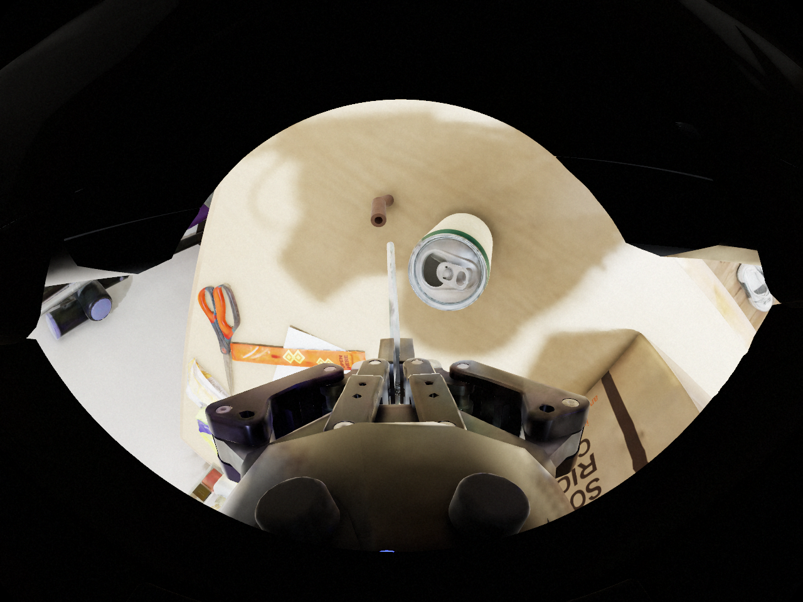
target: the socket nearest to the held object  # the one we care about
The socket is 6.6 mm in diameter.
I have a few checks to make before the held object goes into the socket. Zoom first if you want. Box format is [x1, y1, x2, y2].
[340, 190, 440, 290]
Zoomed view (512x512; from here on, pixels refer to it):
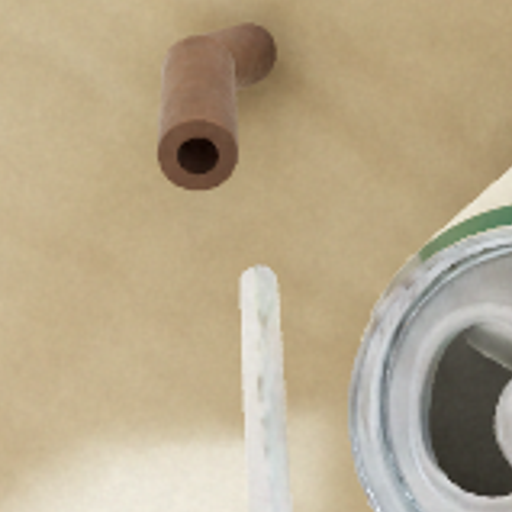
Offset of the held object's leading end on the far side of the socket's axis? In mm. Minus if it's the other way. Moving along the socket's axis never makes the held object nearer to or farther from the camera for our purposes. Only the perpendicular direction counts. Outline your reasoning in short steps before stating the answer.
Leading end at x=258, y=281, socket at x=197, y=155
Gap along the axis ≈ 13.6 mm
Pushed straight in, it lands at x=256, y=240
Its miss has a component of 86.6 px farther from the camera
Scale that way ≈ 5.46 px/mm
Offset = 86.6 / 5.46 = 15.9 mm
Answer: 15.9
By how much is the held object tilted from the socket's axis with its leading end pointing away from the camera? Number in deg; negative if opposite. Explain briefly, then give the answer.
If it were straight, the held object would be seen about 30° from end-on
It's seen about 30° from end-on
Its back end leans 30 - 30 = 0°
Answer: 0
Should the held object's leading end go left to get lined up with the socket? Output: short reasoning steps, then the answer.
Leading end at x=258, y=281, socket at x=197, y=155
Gap along the axis ≈ 13.6 mm
Pushed straight in, it lands at x=256, y=240
Its miss has a component of 55.9 px right
Scale that way ≈ 6.19 px/mm
Offset = 55.9 / 6.19 = 9.0 mm
Answer: Yes
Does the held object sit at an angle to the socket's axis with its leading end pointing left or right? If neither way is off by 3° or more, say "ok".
ok
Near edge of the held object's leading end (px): x=258, y=265
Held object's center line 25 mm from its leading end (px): x=262, y=368
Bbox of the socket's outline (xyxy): [177, 137, 218, 174]
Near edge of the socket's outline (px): x=197, y=137
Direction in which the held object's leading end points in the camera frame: [-0.05, -0.64, 0.77]
